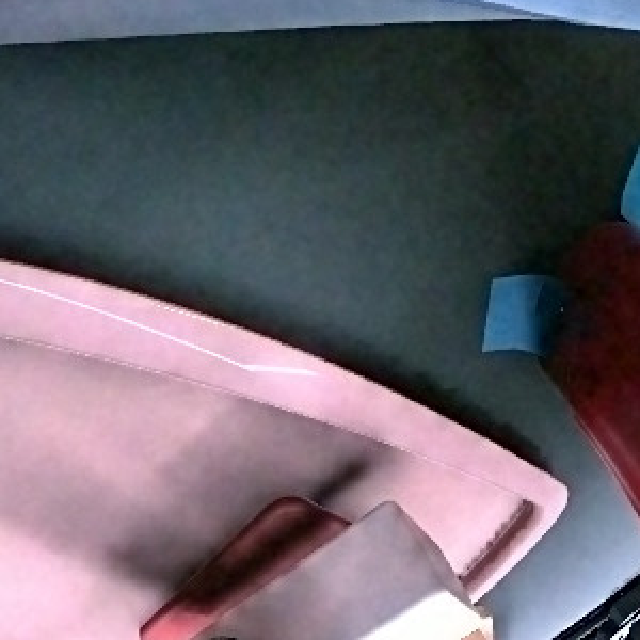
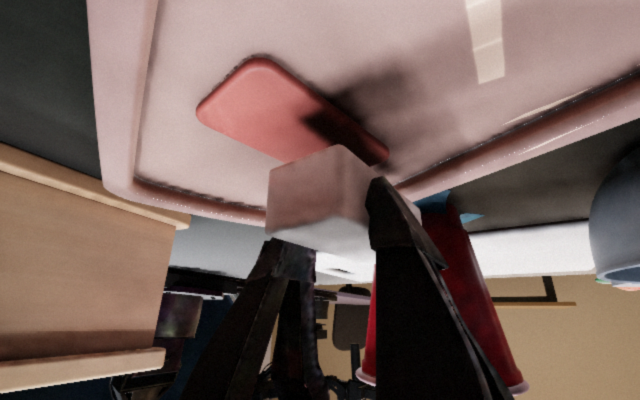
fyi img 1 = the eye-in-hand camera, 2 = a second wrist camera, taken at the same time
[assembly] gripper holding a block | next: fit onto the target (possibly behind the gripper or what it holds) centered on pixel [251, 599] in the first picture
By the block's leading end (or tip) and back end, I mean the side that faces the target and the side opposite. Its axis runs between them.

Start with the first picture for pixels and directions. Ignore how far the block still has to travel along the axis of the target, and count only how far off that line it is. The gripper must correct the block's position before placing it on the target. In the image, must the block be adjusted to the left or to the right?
To the left
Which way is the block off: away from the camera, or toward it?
toward
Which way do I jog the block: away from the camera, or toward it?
away
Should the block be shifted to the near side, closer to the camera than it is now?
No
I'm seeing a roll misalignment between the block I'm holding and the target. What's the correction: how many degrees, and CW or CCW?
7.0° CCW
